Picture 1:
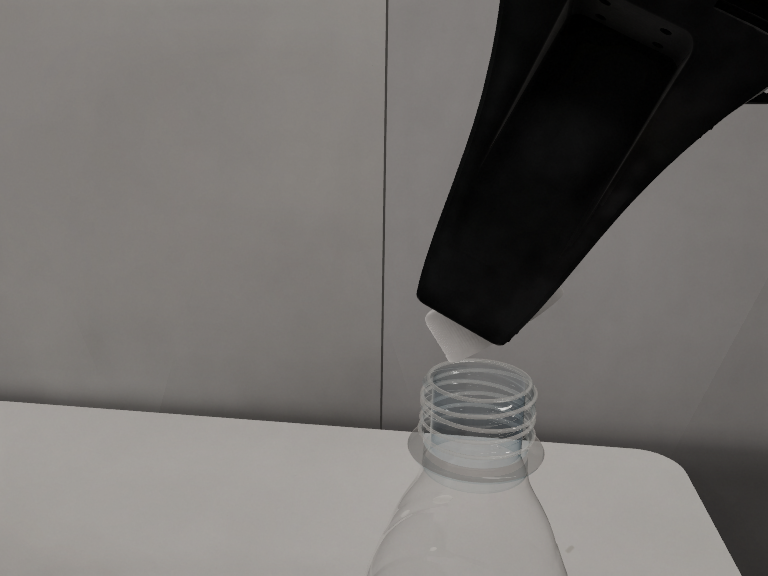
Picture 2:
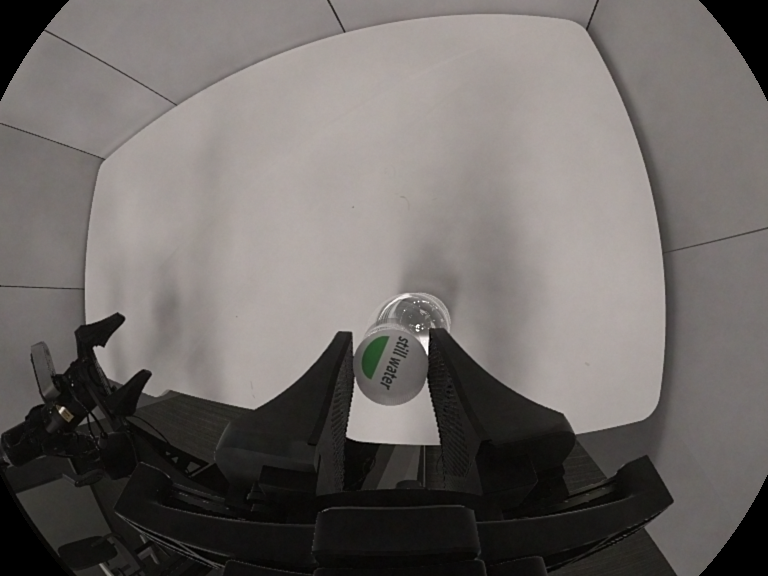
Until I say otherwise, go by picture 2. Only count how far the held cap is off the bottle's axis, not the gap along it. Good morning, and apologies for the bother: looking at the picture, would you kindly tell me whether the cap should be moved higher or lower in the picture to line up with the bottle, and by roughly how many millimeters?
Higher, by 5.3 mm
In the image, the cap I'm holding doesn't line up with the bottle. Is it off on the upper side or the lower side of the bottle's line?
lower
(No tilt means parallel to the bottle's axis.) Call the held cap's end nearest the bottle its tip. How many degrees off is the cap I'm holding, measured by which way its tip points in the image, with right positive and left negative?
-9°
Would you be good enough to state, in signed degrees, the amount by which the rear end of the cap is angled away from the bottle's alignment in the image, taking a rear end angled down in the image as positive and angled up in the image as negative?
-36°
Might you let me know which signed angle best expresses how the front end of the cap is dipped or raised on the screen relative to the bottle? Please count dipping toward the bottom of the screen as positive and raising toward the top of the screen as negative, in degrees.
+36°
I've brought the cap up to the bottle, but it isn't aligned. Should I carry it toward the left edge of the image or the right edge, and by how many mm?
The left edge, 5.8 mm
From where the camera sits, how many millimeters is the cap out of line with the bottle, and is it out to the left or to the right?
5.8 mm, to the right
